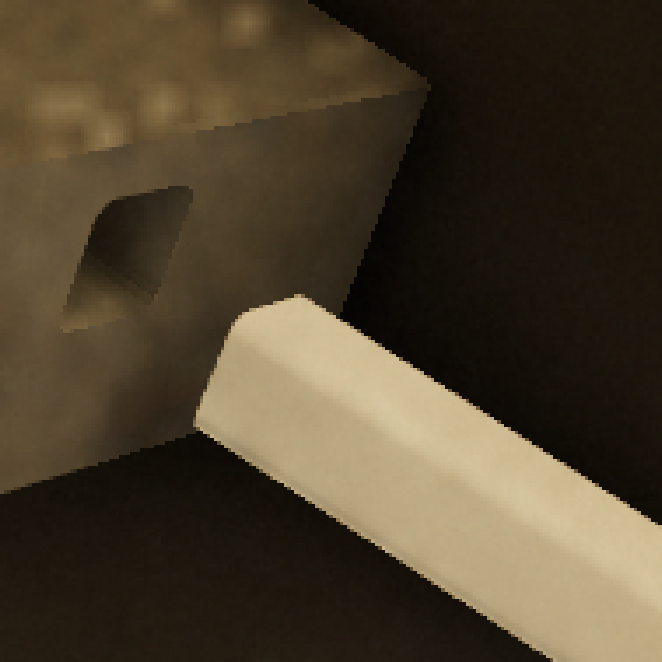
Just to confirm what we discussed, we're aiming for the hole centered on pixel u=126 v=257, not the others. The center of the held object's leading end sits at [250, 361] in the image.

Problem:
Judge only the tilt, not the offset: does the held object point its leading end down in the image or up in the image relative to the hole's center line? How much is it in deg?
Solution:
Down, 1 deg
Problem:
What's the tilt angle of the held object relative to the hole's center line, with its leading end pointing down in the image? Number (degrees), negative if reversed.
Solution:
1
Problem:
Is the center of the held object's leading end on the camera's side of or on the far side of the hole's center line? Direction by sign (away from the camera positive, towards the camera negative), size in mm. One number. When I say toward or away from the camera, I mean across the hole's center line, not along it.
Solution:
6
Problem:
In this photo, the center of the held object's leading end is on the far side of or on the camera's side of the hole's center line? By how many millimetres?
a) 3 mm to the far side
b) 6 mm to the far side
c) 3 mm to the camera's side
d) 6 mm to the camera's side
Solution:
b
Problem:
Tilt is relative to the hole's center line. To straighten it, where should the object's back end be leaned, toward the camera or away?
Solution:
It should be leaned toward the camera.
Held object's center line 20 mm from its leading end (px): [570, 569]
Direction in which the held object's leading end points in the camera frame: [-0.83, -0.54, 0.12]
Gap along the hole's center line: 5 mm
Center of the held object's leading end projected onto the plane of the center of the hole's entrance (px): [167, 305]
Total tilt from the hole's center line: 3 deg
